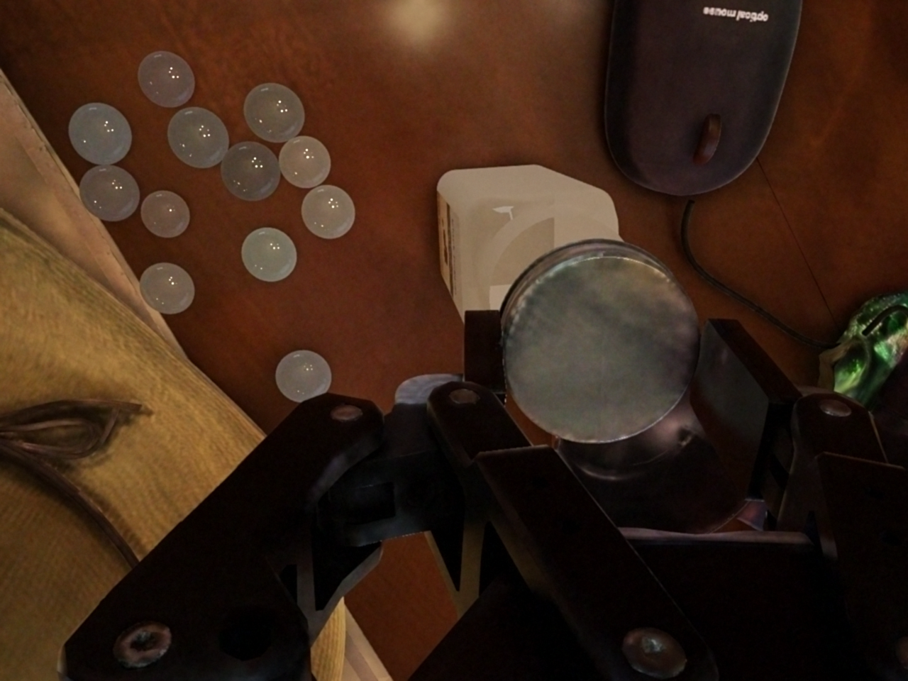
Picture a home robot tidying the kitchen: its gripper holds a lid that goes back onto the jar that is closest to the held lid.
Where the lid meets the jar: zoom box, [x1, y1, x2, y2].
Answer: [410, 150, 800, 540]
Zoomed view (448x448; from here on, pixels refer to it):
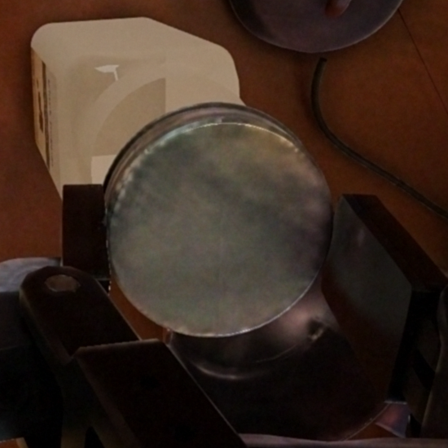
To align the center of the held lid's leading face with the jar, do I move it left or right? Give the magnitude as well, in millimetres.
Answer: left, 1.2 mm
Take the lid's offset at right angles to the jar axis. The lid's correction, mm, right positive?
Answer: -1.2 mm
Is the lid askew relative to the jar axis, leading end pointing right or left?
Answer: right
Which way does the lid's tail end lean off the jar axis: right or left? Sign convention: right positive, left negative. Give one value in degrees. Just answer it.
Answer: -7
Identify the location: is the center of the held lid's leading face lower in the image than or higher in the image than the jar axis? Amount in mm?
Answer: lower, 4.7 mm
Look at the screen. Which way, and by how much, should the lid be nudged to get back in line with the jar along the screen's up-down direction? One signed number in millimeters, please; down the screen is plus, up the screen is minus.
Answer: -4.7 mm
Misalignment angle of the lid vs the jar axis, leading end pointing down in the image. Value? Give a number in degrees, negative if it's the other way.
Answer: 0
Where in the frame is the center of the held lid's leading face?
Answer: [208, 213]
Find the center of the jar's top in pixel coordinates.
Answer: [177, 164]
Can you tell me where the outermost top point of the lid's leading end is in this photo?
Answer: [215, 101]
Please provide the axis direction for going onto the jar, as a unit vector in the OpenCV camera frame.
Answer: [-0.12, -0.32, 0.94]
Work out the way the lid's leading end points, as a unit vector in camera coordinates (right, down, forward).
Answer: [-0.01, -0.32, 0.95]
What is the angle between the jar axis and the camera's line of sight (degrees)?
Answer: 22 degrees
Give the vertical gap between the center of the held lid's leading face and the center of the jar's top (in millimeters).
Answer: 20.0 mm
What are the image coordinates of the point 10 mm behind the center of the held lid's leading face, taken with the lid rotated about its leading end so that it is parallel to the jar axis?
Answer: [224, 231]
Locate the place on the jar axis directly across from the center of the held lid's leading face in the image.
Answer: [203, 191]
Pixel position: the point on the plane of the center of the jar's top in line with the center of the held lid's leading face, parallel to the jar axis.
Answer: [181, 184]
